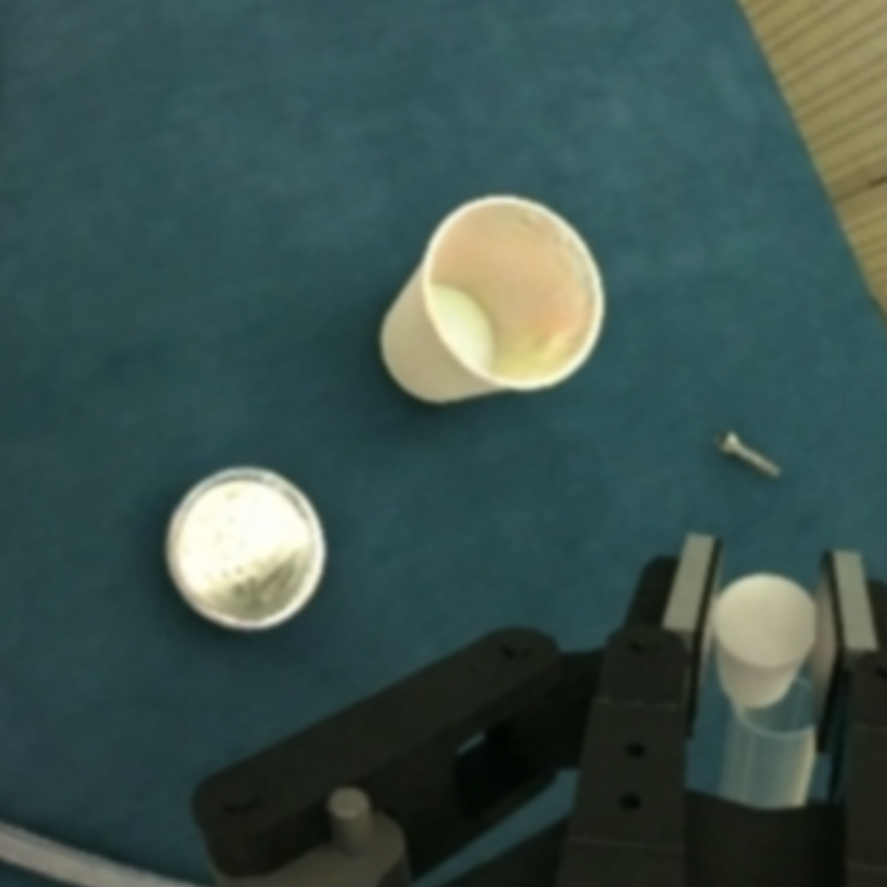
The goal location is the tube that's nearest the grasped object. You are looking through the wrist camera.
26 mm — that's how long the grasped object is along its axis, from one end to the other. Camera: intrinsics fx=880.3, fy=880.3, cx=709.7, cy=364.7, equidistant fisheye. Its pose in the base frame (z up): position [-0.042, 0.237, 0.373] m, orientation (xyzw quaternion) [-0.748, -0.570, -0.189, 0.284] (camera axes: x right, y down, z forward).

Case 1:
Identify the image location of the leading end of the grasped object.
[754, 677]

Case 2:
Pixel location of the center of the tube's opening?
[779, 702]

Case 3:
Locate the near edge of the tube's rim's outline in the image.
[775, 731]

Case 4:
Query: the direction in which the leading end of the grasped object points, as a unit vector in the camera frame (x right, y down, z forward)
[-0.05, 0.72, 0.69]

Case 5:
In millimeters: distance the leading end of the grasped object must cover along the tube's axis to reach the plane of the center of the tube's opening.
6.1 mm

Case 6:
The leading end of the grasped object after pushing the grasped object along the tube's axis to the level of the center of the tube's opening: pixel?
[751, 697]

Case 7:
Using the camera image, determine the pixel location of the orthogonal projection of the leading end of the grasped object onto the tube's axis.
[783, 682]

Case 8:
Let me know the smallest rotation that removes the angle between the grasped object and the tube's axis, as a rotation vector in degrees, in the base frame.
[-8, -15, -13]

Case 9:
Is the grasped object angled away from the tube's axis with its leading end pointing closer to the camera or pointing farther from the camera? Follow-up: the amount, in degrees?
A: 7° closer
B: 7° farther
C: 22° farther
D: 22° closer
C

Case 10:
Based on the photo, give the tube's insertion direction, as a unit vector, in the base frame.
[0.85, 0.00, -0.53]

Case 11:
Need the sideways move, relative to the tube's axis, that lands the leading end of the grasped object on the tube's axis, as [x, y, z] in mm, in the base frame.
[2.7, 3.8, 4.3]

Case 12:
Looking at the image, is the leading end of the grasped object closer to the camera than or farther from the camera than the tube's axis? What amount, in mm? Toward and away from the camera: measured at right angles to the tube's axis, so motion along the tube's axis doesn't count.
0.2 mm farther

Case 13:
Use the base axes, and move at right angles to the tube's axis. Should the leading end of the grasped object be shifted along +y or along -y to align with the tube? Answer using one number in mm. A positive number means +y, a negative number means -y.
3.8
